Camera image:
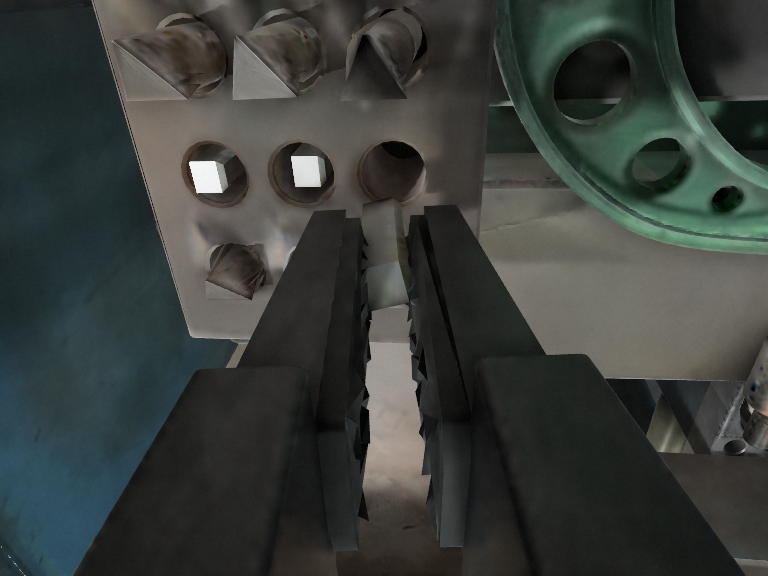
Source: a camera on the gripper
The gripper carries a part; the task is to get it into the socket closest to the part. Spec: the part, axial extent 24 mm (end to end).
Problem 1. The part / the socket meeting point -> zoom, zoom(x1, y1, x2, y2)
zoom(230, 70, 510, 350)
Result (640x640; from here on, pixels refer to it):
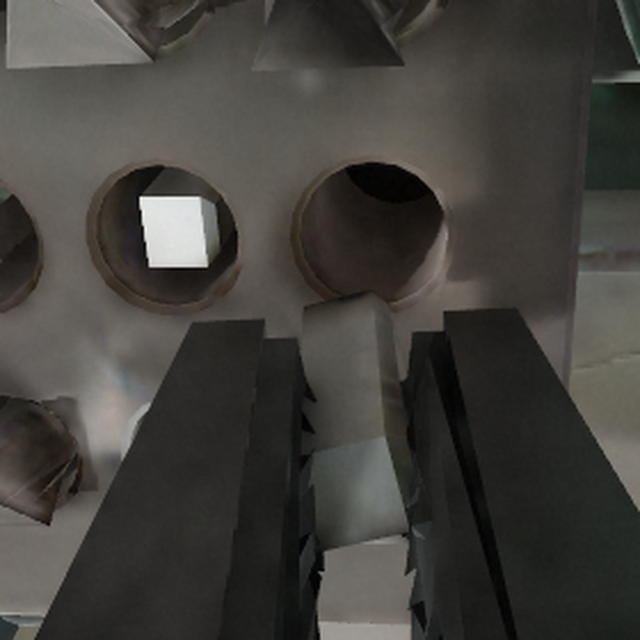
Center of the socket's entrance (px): [372, 238]
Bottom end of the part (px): [354, 335]
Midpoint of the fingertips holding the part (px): [358, 440]
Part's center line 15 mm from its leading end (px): [358, 425]
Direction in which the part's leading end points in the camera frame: [-0.01, -0.48, 0.87]
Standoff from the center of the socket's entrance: 13 mm
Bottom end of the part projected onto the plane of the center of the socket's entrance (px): [370, 272]
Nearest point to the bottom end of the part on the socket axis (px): [357, 297]
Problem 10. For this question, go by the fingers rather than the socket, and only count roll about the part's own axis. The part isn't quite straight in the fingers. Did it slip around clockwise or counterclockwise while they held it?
It slipped around counterclockwise, 11.8 degrees.
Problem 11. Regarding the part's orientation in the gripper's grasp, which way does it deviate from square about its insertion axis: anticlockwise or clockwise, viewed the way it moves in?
Anticlockwise
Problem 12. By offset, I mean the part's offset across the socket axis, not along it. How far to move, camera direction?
3 mm toward the camera.
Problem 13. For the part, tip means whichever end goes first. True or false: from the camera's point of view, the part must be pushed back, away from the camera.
False
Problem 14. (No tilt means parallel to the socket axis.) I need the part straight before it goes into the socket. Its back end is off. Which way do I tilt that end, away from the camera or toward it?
Away from the camera.
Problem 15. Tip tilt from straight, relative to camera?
4.0° away from the camera.
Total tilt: 7.0 degrees
